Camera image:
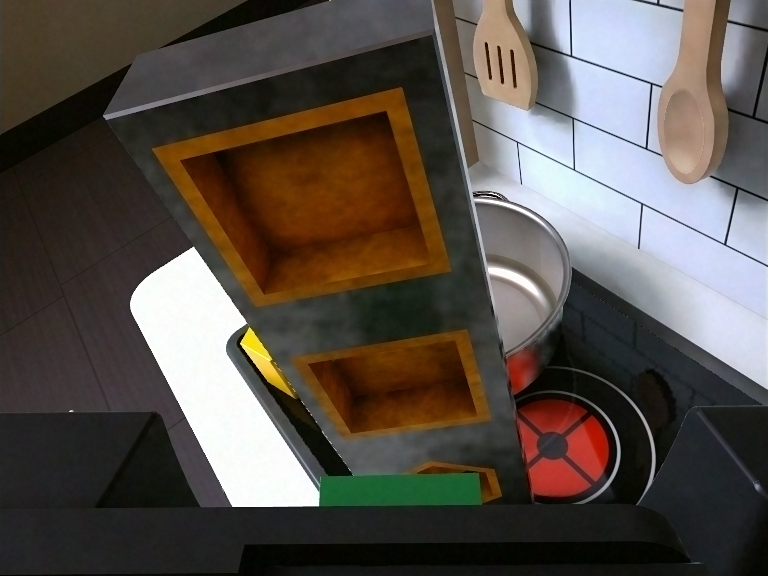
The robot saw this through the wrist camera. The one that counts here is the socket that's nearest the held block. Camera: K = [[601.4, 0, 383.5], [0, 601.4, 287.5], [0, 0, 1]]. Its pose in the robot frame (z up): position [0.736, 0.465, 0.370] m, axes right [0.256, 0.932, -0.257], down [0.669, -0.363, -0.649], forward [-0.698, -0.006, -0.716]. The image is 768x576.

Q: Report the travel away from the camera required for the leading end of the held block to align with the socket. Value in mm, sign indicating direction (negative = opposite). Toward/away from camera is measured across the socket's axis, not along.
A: -9.3
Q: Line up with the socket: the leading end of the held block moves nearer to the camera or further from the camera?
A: nearer
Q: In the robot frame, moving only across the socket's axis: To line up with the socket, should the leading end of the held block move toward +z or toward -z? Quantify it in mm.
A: +z, 9.1 mm
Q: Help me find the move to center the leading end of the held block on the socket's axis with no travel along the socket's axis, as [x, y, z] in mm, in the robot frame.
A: [0.5, 1.8, 9.1]
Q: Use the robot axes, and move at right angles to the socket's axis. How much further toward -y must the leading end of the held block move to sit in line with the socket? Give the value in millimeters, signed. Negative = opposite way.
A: -1.8
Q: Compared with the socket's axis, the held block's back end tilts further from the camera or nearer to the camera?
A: further
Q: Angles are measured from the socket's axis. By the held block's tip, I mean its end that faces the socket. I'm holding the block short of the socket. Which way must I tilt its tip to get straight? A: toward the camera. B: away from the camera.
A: B
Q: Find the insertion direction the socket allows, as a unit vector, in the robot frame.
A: [-0.96, 0.26, 0.00]
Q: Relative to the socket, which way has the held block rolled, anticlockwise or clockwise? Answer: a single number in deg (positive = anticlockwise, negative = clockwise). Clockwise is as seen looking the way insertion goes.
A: -12
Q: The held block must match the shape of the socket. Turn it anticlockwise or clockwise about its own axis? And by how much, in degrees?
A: anticlockwise, 12 degrees
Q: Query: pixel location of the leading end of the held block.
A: x=400, y=496
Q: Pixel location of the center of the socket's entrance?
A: x=397, y=391
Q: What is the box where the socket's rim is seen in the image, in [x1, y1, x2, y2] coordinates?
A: [307, 340, 477, 433]
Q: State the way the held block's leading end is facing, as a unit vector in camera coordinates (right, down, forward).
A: [-0.01, -0.82, 0.57]
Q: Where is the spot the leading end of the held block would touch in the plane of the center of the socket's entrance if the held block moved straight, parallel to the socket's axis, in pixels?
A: x=399, y=408
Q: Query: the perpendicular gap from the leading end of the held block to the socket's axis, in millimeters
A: 9.3 mm
